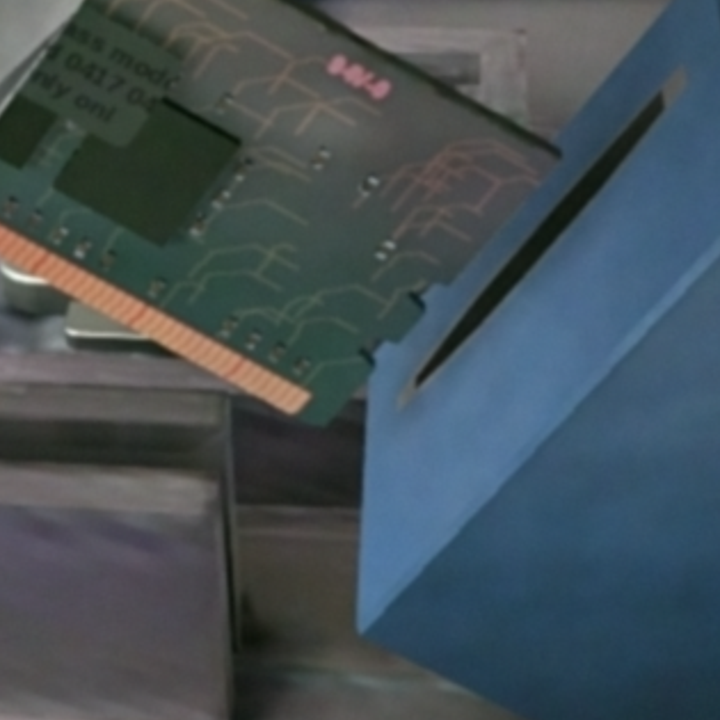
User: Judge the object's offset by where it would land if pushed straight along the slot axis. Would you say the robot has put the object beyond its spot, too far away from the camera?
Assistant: No
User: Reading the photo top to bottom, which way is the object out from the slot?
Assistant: Toward the bottom
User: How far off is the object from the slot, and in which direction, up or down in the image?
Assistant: 6 mm down
